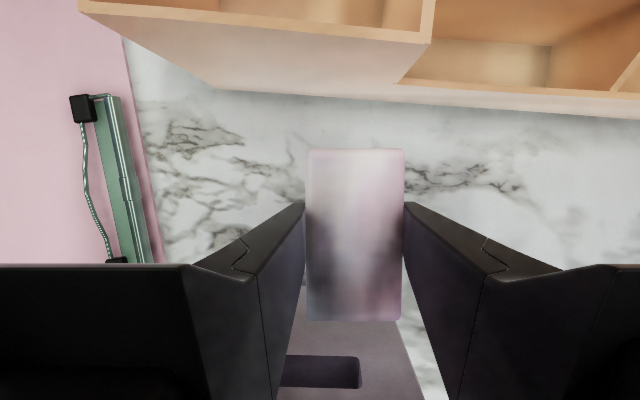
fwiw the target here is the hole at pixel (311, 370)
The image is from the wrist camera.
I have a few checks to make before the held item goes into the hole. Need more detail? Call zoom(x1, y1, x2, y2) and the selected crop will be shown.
zoom(160, 20, 540, 400)
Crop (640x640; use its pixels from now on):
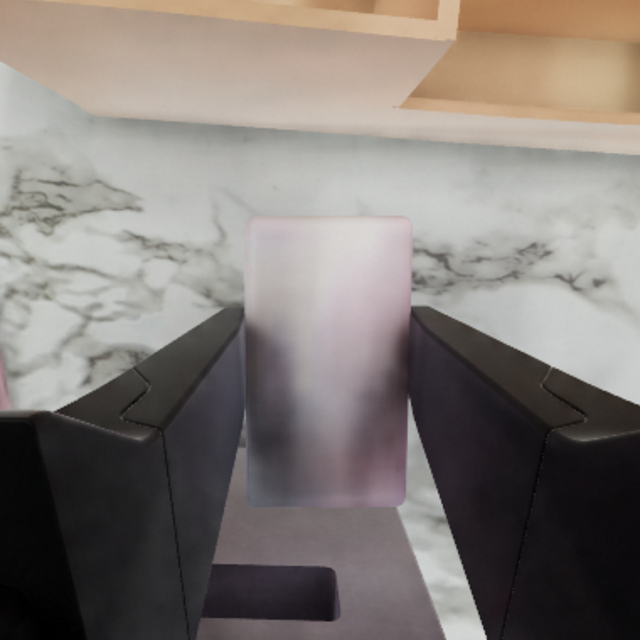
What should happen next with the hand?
Twist the held item 2° clockwise, as seen from its rear end. Move the held item 13.3 mm left and 3.6 mm toward the camera. Then push it straight in.
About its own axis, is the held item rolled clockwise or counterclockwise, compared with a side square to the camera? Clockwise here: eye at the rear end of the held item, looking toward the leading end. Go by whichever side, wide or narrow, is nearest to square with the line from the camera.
counterclockwise
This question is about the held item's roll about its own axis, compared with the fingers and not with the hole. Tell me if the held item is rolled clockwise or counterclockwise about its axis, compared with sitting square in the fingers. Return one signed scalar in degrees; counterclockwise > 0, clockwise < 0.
3
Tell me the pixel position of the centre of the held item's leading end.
(323, 494)
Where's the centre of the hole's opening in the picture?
(254, 590)
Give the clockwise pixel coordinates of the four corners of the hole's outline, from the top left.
(180, 562), (335, 566), (342, 621), (162, 616)
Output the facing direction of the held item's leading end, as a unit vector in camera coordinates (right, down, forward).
[0.00, 0.99, 0.10]
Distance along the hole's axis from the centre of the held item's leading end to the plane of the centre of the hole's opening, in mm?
18.4 mm
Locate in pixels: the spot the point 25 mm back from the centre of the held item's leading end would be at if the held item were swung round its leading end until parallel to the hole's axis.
(325, 370)
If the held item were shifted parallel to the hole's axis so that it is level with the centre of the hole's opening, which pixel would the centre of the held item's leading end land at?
(322, 580)
